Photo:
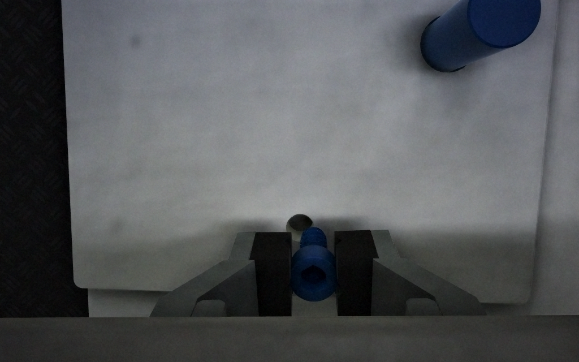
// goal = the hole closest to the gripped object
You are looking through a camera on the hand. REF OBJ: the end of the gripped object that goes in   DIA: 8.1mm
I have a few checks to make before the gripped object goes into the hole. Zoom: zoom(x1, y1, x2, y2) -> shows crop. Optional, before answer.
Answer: zoom(280, 190, 380, 290)
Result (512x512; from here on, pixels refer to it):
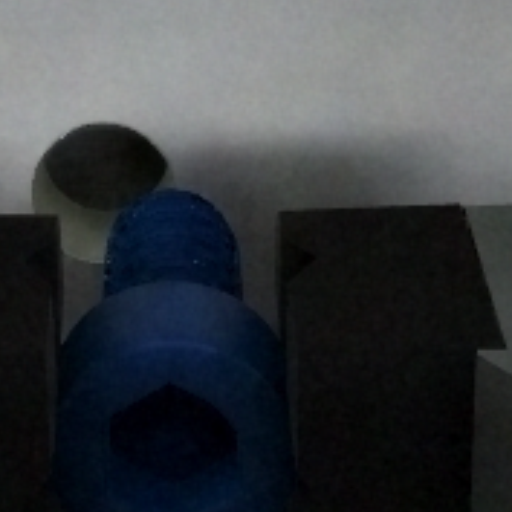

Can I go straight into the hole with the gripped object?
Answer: No. Swing the gripped object's tail end 6.4° up in the image, pivoting on its leading end. Shift the gripped object 0.004 m left and 0.003 m up in the image. Then push it straight in.
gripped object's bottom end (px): [172, 251]
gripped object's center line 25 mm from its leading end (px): [172, 433]
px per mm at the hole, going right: 15.7
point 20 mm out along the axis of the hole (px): [98, 280]
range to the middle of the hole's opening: 13.8 cm
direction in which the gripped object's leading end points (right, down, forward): [0.06, -0.23, 0.97]

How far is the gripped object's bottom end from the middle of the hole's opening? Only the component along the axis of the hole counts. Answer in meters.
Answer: Hard to tell from nearly end-on: roughly 0.001 to 0.016 m. A side view would help.
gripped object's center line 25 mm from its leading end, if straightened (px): [181, 381]
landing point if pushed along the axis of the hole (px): [171, 237]
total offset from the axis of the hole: 0.005 m
